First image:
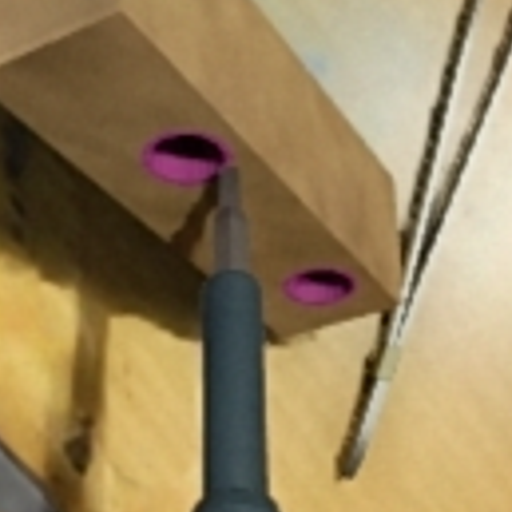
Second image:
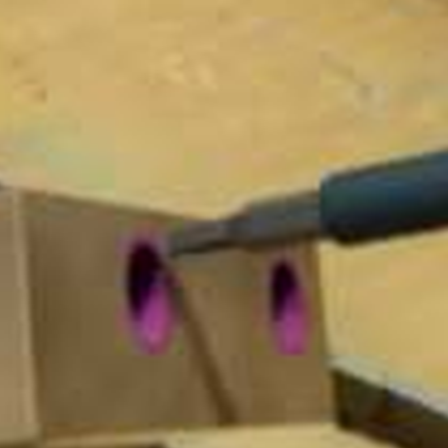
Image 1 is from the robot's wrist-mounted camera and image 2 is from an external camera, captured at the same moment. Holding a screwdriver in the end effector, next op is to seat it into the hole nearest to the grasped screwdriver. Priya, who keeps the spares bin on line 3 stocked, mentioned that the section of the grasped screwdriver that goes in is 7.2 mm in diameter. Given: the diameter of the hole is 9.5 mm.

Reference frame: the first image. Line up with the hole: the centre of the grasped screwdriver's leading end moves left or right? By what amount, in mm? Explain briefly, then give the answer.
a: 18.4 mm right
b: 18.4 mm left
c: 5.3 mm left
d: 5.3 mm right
Leading end at [229, 167], hole at [186, 158]
Gap along the axis ≈ 1.3 mm
Pushed straight in, it lands at [229, 159]
Its miss has a component of 42.7 px right
Scale that way ≈ 8.02 px/mm
Offset = 42.7 / 8.02 = 5.3 mm
=> c
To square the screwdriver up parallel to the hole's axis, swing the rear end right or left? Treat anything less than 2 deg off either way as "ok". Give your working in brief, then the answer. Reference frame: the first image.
Leading end at [229, 167]
30 mm back along its center line: [233, 377]
If it were straight, that would be at [231, 386]
The difference has a component of 1.9 px right
At about 8.76 px/mm, that's 1.9 / 8.76 = 0.2 mm
Its rear end leans asin(0.2 / 30) = 0° that way
=> ok
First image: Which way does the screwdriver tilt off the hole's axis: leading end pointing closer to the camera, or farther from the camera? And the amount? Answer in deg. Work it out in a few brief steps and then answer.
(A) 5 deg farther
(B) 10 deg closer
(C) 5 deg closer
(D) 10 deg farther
If it were straight, the screwdriver would be seen about 55° from end-on
It's seen about 50° from end-on
Its rear end leans 55 - 50 = 5° closer to the camera, so its leading end points farther from the camera
=> A
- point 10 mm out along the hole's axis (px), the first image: [186, 227]
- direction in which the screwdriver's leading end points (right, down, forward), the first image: [-0.02, -0.90, 0.44]
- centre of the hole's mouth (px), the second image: [148, 292]
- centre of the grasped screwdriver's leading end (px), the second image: [168, 244]
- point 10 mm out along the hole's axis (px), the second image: [245, 279]
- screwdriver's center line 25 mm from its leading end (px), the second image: [406, 197]
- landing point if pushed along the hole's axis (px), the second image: [156, 246]
